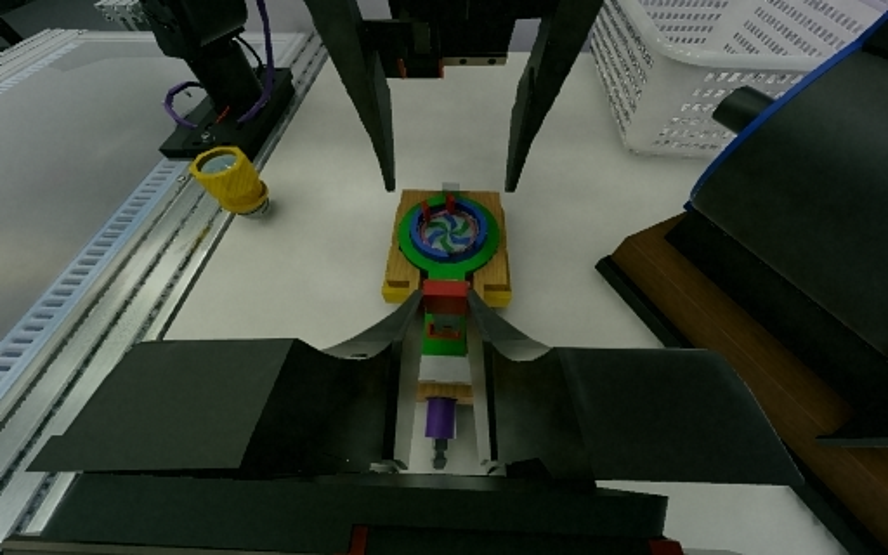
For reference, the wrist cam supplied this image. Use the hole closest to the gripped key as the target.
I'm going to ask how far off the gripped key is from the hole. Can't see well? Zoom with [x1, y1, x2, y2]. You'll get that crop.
[320, 210, 500, 390]
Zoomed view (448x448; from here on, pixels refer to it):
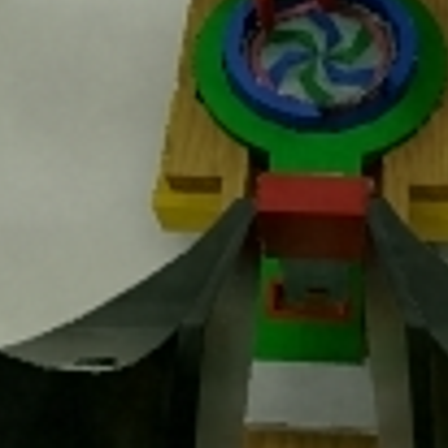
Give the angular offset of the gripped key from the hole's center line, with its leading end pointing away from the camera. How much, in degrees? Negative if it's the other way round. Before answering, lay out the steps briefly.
If it were straight, the gripped key would be seen about 20° from end-on
It's seen about 23° from end-on
Its tail end leans 23 - 20 = 3° away from the camera, so its leading end points towards the camera
Final answer: -3
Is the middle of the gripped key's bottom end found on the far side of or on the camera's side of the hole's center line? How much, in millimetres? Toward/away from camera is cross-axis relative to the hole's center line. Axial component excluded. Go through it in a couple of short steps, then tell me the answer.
Leading end at [317, 298], hole at [309, 298]
Gap along the axis ≈ 6.1 mm
Pushed straight in, it lands at [317, 306]
Its miss has a component of 7.6 px towards the camera
Scale that way ≈ 3.57 px/mm
Offset = 7.6 / 3.57 = 2.1 mm
Final answer: 2.1 mm to the camera's side
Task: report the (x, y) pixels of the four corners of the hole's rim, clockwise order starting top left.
[277, 286], [342, 288], [341, 311], [275, 309]
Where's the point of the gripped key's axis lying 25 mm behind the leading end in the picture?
[315, 254]
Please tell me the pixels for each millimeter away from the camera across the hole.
3.5
